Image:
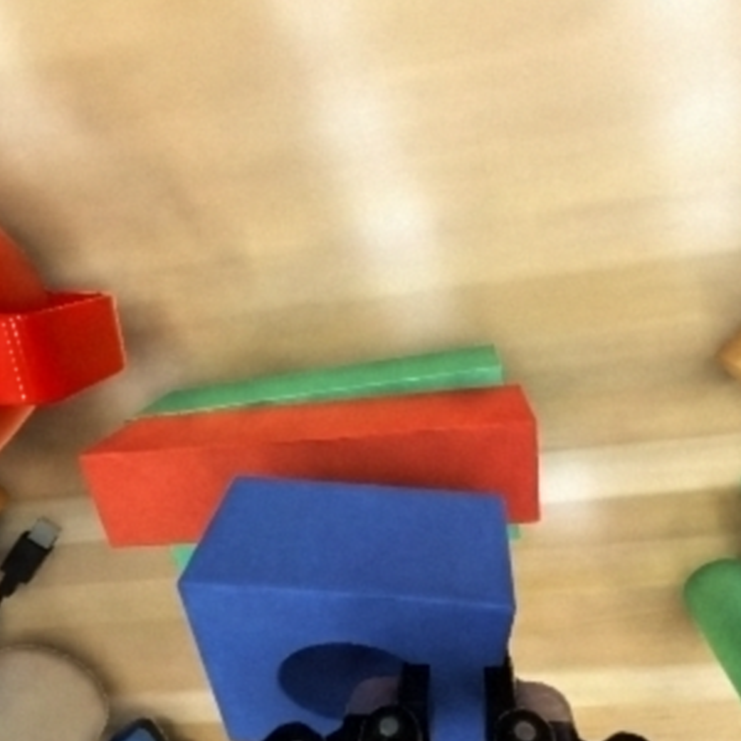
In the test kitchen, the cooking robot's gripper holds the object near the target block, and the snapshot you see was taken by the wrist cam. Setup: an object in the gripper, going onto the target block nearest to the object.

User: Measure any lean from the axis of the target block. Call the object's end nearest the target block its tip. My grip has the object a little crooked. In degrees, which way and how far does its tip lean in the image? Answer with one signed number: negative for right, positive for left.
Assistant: 4.5°

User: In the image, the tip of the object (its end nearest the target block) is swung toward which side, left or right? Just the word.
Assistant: left

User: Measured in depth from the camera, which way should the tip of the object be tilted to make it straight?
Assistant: Away from the camera

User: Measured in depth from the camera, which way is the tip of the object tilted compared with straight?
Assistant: Toward the camera

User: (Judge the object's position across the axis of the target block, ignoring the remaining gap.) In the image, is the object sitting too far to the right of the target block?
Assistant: Yes

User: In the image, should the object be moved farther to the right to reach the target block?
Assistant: No

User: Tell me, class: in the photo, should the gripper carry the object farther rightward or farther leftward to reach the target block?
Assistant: It should carry it farther leftward.

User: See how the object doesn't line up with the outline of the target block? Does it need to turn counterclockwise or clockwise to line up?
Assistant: counterclockwise

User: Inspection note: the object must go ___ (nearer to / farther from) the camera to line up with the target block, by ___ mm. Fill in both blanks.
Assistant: Nearer to, 12.9 mm

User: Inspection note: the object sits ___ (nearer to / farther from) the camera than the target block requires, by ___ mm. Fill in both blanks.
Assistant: Farther from, 12.9 mm

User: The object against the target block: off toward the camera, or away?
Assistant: away
